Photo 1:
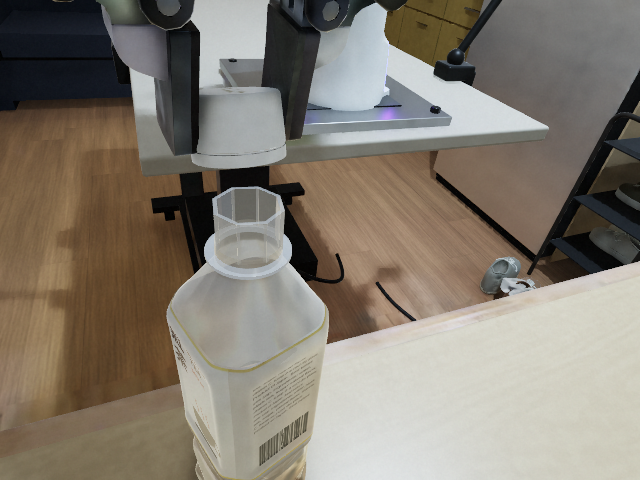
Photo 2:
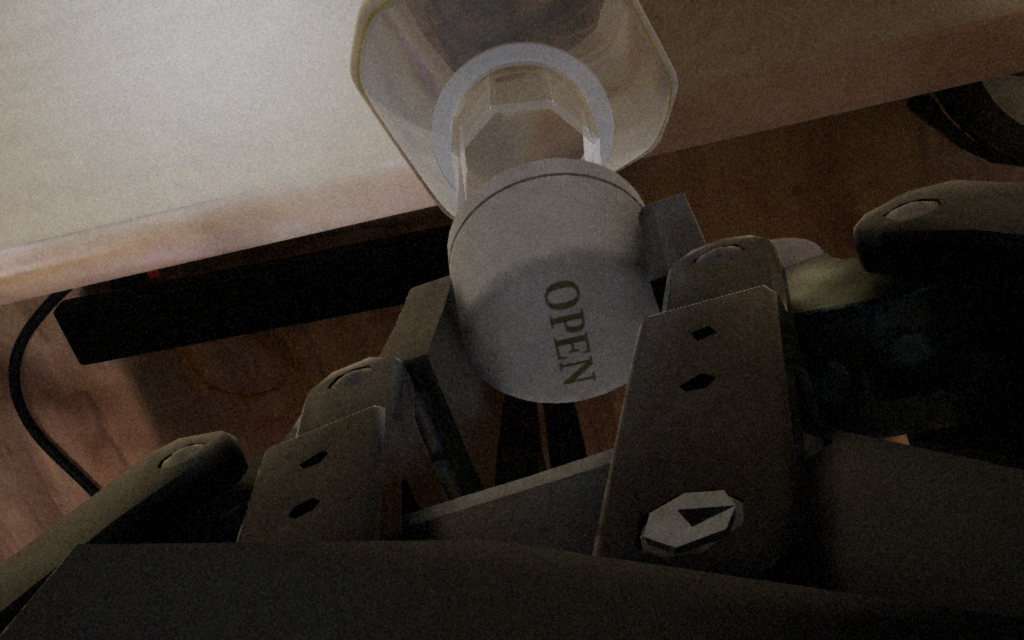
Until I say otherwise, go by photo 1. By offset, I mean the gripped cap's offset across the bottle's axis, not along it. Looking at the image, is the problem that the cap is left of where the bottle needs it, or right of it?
It's left of it.
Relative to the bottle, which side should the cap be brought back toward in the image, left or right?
Right
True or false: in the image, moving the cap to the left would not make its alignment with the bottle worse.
False
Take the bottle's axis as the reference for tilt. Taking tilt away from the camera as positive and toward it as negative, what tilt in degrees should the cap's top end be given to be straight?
-13°
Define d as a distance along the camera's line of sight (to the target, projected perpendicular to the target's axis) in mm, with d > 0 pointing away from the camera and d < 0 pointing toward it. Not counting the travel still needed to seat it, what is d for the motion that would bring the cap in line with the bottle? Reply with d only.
-5.1
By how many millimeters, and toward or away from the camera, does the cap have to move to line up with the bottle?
5.1 mm toward the camera.
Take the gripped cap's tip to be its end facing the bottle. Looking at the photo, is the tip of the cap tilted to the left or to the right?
To the right.
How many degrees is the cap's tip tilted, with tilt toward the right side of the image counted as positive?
5°
